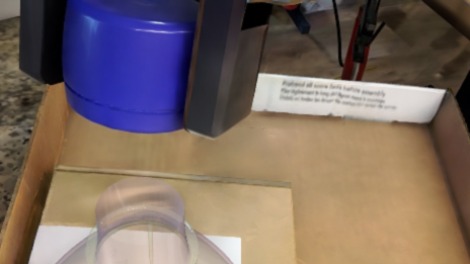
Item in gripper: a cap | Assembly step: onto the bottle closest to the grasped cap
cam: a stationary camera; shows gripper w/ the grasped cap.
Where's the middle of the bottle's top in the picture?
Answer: (140, 208)

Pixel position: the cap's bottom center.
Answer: (137, 103)

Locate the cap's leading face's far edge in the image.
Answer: (133, 78)

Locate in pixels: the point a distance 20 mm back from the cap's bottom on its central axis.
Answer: (144, 10)

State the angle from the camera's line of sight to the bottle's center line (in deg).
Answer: 38.2 deg

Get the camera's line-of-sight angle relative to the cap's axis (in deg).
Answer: 66.4 deg

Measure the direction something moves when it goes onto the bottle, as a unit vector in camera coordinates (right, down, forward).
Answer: [-0.14, 0.60, 0.78]

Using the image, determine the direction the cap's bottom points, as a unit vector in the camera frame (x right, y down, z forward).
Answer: [-0.19, 0.82, 0.55]

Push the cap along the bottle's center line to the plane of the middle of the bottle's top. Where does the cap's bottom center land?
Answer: (142, 198)

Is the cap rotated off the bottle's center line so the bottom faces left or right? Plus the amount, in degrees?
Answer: left, 6.3 deg

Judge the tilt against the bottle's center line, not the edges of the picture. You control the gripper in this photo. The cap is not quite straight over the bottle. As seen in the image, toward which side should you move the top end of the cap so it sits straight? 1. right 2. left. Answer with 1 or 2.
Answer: 2

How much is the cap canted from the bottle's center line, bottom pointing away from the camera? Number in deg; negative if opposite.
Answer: -17.5

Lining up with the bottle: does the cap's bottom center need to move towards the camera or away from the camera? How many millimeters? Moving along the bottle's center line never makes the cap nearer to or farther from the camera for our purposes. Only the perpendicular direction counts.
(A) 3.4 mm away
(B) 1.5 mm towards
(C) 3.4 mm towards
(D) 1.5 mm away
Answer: C

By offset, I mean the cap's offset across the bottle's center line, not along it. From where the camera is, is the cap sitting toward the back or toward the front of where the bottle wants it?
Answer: back
